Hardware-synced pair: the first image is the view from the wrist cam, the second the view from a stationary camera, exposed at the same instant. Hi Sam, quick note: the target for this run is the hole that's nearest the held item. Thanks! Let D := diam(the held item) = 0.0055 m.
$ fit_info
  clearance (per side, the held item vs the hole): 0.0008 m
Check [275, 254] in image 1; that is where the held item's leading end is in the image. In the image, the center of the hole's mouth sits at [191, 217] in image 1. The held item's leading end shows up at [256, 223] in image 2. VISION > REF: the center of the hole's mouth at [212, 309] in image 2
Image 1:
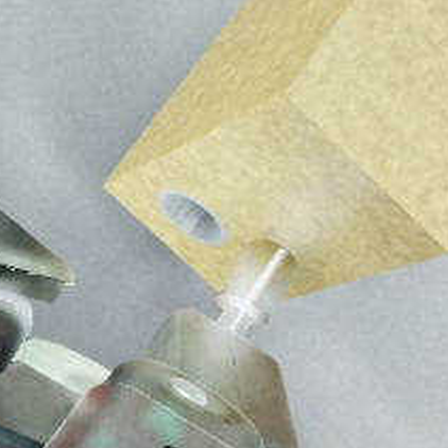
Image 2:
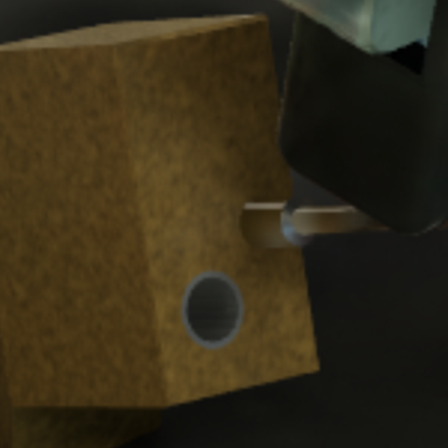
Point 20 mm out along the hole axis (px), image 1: [83, 362]
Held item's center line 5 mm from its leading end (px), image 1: [251, 293]
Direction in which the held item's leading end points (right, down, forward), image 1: [0.52, -0.81, 0.27]
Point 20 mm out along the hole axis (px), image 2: [324, 308]
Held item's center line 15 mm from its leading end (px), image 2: [347, 218]
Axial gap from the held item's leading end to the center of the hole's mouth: 0.8 mm
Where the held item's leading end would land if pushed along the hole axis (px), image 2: [251, 223]
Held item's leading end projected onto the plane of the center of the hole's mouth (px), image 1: [279, 248]

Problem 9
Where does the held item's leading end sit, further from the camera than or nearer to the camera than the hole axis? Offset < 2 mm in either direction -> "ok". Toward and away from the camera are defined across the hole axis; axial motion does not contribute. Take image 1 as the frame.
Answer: Nearer

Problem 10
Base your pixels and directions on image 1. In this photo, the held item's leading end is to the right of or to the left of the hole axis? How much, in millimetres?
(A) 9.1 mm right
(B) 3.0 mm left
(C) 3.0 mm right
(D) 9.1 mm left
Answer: A

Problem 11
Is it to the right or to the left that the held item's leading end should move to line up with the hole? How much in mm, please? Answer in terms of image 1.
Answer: Left, 9.1 mm

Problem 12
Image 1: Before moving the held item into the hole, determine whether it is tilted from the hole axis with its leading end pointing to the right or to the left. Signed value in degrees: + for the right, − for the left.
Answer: -3.9

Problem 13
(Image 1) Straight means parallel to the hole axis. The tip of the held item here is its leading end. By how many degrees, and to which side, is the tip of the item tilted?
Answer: 3.9° to the left
